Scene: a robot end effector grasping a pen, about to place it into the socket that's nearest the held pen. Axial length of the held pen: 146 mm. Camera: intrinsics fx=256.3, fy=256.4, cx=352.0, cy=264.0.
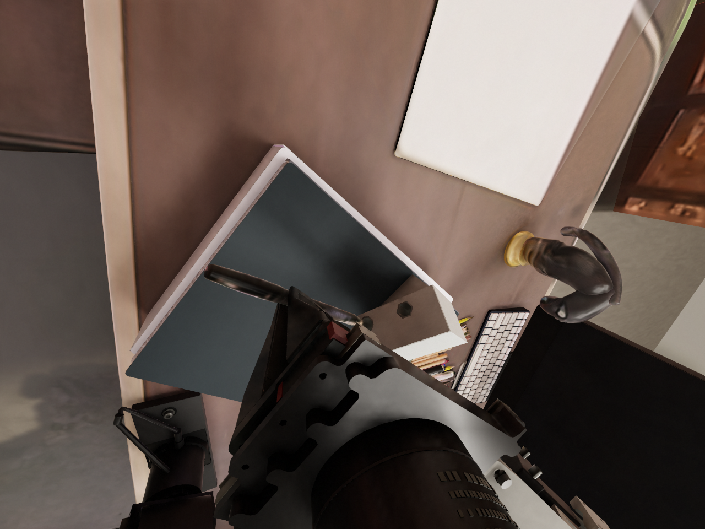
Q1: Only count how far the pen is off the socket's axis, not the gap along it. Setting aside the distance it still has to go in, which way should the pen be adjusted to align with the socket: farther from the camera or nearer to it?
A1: Nearer
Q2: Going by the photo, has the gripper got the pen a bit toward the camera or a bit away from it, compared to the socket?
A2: A bit away from the camera, 1.8 mm.
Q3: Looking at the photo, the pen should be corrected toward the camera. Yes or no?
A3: Yes
